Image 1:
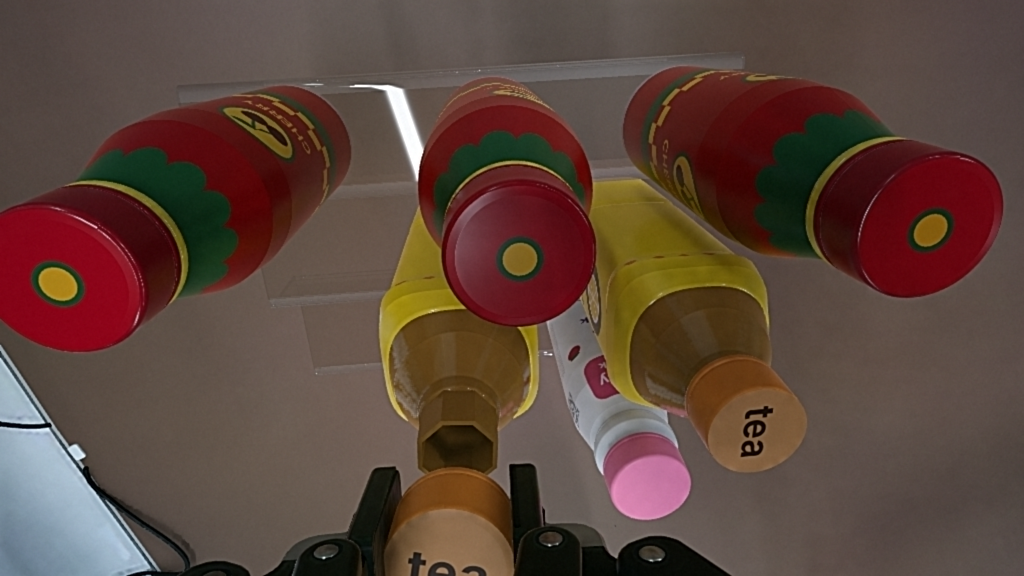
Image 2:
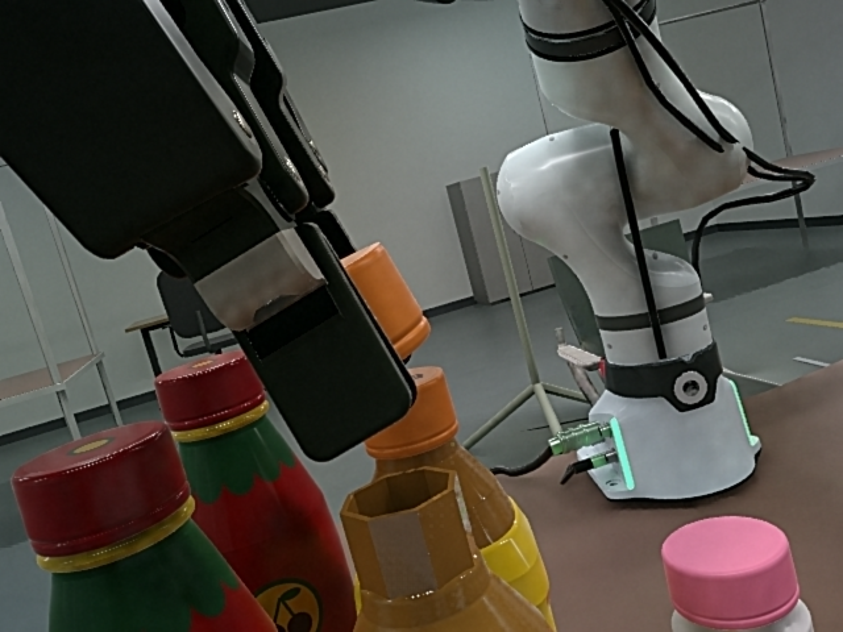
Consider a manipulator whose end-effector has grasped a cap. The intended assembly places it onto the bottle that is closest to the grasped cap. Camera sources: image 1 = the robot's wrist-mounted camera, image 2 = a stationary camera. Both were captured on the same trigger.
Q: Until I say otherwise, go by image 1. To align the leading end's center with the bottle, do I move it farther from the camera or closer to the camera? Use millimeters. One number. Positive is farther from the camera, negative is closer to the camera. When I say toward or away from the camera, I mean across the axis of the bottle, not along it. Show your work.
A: Image 1: leading end at (455, 522), bottle at (457, 454)
Image 2: leading end at (365, 368), bottle at (398, 491)
Let g be the gap along the axis, d the offset away from image 1's camera, and s the offset to the right in image 1
s ≈ 0.2 mm
In image 1 it looks 16.8 mm out along the axis: 0.62 g + 0.79 d = 16.8
In image 2 it looks 25.4 mm out along the axis: 0.94 g - 0.08 d + 0.33 s = 25.4
Solving: g = 27.0 mm, d = 0.1 mm
Answer: -0.1
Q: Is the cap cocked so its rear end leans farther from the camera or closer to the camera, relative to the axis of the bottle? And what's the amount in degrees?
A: 14 degrees closer
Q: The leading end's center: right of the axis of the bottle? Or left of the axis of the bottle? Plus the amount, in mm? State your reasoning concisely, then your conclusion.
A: Leading end at (455, 522), bottle at (457, 454)
Gap along the axis ≈ 26.9 mm
Pushed straight on, it lands at (458, 455)
Its miss has a component of 0.6 px right
Scale that way ≈ 3.34 px/mm
Offset = 0.6 / 3.34 = 0.2 mm
Answer: 0.2 mm right
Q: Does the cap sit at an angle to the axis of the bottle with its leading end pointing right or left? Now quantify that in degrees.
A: 3 degrees right
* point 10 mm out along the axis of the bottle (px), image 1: (456, 477)
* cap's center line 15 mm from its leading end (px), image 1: (450, 556)
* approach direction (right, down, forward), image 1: [-0.06, -0.38, 0.92]
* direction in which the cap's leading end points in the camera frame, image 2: [0.48, 0.86, 0.16]
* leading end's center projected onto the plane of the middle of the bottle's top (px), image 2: (399, 491)
